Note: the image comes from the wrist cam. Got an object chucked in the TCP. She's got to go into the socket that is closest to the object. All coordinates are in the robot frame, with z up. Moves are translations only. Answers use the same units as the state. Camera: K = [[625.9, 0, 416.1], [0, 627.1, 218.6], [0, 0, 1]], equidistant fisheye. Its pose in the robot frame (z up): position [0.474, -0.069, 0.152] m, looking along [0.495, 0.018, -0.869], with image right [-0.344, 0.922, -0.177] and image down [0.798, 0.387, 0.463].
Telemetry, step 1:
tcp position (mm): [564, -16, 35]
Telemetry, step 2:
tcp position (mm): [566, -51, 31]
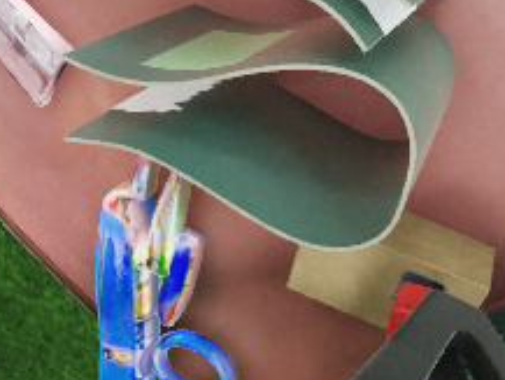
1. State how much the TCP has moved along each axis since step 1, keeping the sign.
[2, -35, -4]

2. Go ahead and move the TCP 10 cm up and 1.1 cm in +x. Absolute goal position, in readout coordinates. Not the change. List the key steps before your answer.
Now at [566, -51, 31]
Move by [11, 0, 100]
x: 566 + 11 = 577
y: -51 + 0 = -51
z: 31 + 100 = 131
=> [577, -51, 131]
